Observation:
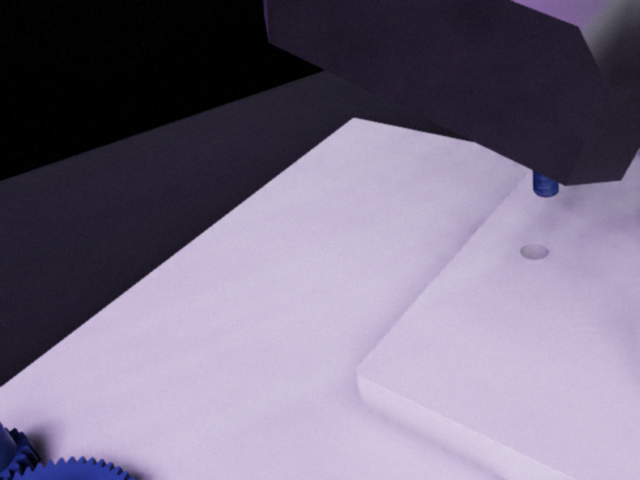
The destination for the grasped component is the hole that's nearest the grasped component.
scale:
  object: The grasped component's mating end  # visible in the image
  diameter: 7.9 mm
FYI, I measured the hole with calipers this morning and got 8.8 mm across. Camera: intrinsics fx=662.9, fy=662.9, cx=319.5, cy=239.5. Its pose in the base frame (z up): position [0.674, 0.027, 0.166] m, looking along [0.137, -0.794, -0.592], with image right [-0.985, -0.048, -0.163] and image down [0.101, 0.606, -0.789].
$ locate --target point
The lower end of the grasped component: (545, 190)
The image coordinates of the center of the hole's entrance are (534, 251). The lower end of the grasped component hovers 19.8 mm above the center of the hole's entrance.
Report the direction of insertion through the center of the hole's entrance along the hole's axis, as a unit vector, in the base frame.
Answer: [0.00, 0.00, -1.00]
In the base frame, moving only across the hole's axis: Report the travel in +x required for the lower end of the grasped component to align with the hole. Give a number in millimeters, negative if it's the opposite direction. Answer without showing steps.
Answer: 4
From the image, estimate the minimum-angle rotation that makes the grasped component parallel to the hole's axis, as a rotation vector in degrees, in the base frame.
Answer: [5, -4, 0]
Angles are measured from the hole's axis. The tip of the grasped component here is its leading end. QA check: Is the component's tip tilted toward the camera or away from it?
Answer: The tip is tilted 5.5° away from the camera.
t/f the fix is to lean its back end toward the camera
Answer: false
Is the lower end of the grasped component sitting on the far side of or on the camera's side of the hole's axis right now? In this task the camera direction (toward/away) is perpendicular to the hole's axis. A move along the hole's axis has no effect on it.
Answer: Far side
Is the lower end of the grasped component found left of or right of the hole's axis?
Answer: Right
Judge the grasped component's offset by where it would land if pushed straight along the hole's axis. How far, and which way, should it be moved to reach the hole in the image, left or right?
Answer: 3 mm left
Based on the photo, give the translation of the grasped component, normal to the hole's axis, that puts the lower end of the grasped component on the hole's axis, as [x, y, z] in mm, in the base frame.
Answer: [4.3, 6.2, 0.0]
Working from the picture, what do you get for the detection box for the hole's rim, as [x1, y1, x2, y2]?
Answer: [520, 243, 548, 259]
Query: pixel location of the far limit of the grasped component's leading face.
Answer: (546, 182)
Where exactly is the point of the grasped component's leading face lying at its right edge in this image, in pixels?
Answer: (558, 189)
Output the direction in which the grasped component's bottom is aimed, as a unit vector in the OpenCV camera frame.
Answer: [0.23, 0.73, 0.65]
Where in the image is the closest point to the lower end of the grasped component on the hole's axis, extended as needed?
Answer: (536, 202)
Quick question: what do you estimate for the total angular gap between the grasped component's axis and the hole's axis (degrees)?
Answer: 6.0°
